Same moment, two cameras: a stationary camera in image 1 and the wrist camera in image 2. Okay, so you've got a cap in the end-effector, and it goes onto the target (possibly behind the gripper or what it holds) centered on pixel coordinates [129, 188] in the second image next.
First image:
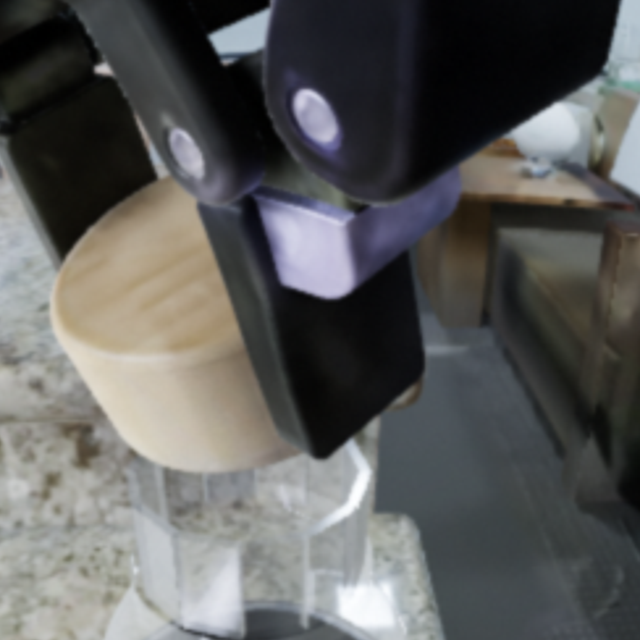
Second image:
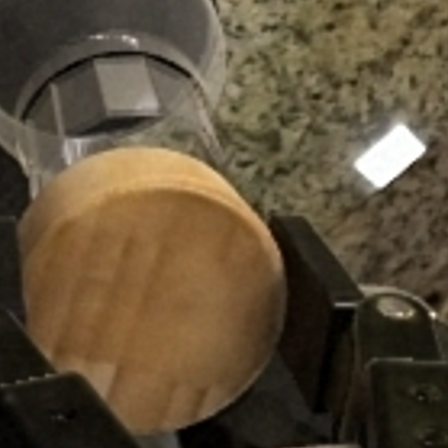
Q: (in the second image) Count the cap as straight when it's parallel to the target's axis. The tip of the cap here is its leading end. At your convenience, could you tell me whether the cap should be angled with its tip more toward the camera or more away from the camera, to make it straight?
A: Toward
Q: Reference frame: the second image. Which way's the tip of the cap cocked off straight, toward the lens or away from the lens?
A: Away
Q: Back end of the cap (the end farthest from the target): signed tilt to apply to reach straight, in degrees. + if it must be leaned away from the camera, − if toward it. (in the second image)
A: 22°
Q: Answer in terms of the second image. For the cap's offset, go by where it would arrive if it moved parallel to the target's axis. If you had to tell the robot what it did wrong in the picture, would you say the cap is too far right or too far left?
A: I'd say it's too far left.
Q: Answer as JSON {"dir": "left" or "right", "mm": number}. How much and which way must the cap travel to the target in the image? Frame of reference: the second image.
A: {"dir": "right", "mm": 2.8}
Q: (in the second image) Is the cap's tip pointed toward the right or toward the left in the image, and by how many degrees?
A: Toward the left, 4°
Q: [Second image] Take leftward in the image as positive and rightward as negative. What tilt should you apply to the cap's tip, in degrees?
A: -4°
